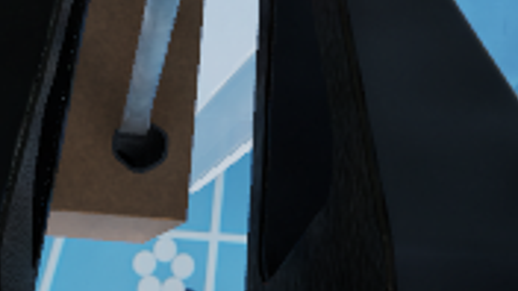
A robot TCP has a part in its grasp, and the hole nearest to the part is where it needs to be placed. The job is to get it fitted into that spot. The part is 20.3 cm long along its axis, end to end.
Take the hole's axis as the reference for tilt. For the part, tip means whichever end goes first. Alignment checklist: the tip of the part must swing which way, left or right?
left
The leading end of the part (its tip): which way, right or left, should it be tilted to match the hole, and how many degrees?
Left, 8°
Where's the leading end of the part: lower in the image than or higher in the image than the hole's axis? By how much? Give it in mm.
1 mm higher
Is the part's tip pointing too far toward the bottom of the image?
Yes
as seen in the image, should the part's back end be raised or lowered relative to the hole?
it should be lowered.
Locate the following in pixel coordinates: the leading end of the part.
[131, 137]
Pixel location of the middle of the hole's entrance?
[140, 144]
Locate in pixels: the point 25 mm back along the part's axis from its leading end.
[140, 98]
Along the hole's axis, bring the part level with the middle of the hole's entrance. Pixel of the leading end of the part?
[128, 140]
